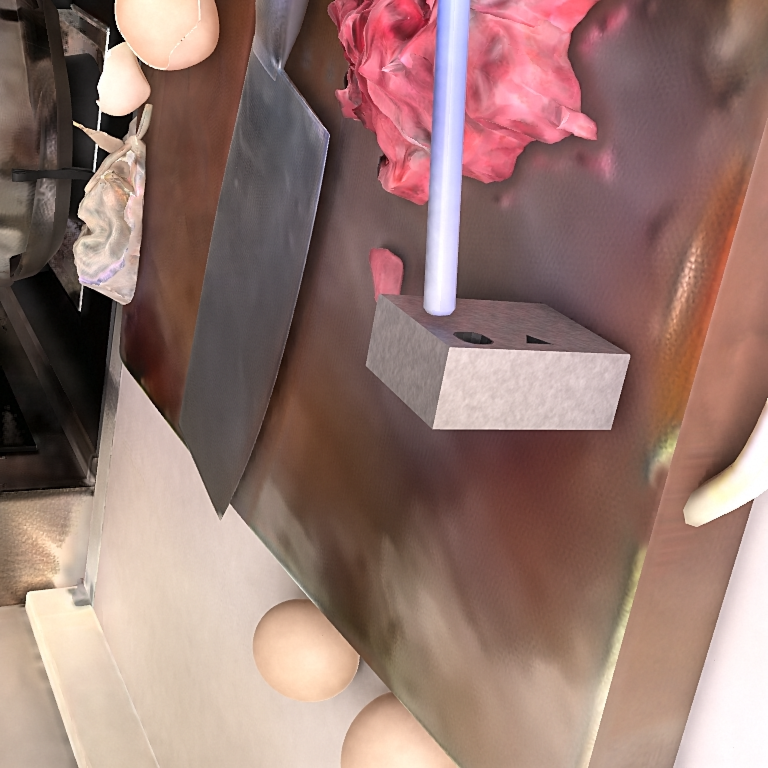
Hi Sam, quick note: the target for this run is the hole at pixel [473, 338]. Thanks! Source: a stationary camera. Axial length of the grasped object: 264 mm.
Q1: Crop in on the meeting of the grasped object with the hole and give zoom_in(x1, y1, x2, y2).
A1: zoom_in(320, 180, 540, 400)
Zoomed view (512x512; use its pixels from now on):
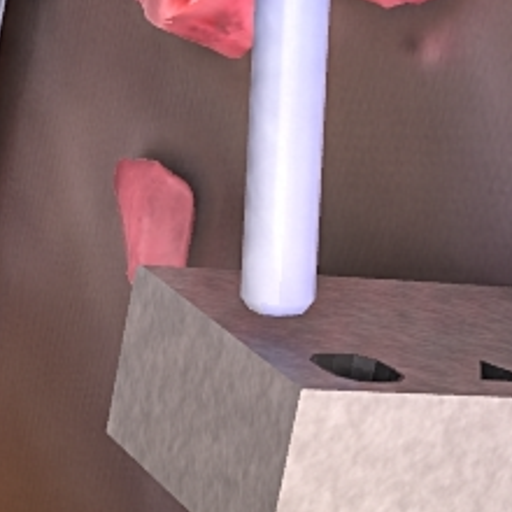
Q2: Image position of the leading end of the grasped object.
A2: [277, 310]
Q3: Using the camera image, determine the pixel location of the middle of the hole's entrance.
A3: [357, 367]
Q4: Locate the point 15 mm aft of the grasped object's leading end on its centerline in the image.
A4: [284, 164]
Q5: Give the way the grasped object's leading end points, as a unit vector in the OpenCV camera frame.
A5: [-0.03, 0.97, 0.26]
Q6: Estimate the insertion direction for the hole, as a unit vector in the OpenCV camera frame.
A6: [-0.17, 0.93, 0.33]
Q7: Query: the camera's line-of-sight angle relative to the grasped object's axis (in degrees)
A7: 79
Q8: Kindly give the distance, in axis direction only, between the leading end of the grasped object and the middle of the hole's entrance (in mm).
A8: 3
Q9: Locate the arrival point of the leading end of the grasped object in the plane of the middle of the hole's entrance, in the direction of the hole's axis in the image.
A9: [271, 338]
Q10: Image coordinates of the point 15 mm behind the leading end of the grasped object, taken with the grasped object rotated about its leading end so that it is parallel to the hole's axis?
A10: [305, 168]
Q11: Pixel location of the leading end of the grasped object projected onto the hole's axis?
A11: [363, 339]
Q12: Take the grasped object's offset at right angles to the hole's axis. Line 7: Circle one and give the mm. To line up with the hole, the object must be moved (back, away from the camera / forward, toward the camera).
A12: Forward, toward the camera, 5 mm
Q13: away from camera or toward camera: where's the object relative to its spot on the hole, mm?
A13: away from camera, 5 mm
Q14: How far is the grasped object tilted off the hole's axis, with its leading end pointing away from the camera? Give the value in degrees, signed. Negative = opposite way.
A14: -4
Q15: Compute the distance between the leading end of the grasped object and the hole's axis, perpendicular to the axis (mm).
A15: 10
